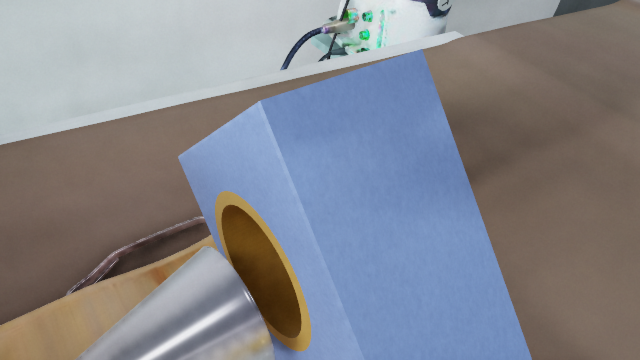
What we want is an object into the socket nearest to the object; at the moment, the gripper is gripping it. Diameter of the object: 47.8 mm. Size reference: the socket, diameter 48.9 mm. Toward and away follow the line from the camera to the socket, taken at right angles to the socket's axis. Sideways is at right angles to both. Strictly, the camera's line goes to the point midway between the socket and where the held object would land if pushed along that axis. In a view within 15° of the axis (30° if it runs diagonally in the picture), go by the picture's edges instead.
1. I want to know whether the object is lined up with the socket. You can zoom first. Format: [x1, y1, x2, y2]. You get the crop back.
[50, 60, 350, 360]
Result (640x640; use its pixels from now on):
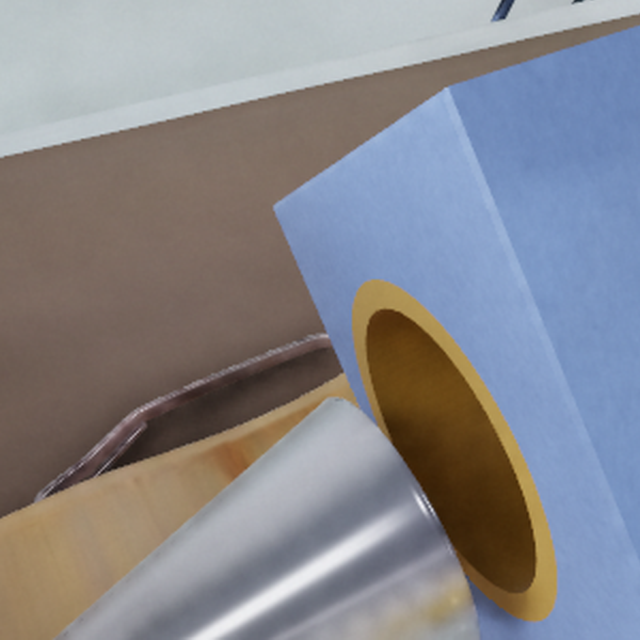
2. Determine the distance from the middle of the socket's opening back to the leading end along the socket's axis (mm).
10.6
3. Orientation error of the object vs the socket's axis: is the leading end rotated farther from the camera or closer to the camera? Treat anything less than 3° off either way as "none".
none
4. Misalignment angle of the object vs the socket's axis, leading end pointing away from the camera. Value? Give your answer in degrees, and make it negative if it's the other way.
2
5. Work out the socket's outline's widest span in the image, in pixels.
316
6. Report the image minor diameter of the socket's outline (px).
98
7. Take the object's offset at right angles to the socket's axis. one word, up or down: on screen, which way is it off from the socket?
down
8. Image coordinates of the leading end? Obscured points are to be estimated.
(395, 534)
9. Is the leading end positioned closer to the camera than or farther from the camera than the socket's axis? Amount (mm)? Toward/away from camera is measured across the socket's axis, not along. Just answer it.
7.6 mm farther
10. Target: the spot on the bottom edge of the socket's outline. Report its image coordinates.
(519, 593)
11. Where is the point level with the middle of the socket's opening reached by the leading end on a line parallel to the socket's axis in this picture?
(452, 500)
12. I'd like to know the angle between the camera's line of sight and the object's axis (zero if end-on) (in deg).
75
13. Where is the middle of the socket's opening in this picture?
(443, 451)
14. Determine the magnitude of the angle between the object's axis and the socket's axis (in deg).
2
